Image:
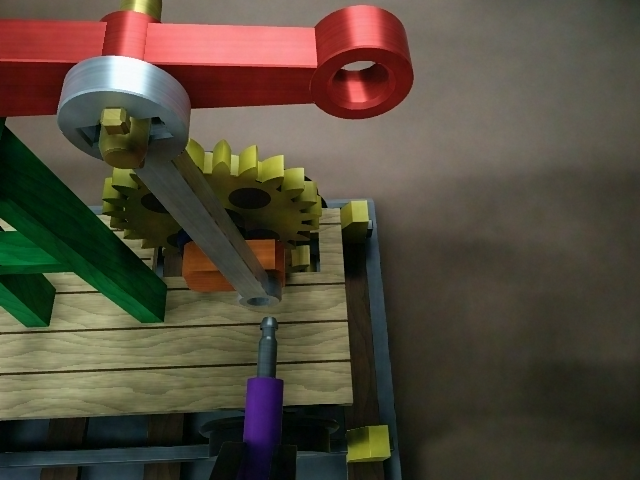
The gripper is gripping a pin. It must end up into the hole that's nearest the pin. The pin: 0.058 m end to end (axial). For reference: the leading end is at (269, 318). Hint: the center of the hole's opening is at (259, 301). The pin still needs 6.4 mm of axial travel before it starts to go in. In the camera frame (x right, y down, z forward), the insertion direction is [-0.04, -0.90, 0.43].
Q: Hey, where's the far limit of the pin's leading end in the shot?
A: (269, 320)
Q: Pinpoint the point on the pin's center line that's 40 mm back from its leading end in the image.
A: (261, 449)
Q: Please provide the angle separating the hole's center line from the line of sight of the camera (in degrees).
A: 71 degrees
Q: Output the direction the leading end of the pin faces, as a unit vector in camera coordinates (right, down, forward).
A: [0.02, -0.92, 0.40]
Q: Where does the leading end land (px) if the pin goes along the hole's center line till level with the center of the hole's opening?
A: (269, 299)
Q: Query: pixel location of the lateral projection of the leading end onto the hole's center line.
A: (259, 319)
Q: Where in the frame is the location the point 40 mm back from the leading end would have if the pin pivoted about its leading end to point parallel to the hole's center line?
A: (270, 449)
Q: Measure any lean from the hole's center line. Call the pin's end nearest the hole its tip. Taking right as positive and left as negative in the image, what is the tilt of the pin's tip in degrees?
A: 4°
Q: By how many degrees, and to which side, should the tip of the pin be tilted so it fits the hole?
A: 4° to the left
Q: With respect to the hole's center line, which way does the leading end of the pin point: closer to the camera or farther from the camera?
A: closer
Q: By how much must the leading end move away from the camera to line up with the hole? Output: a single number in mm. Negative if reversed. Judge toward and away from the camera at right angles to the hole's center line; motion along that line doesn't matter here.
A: +2
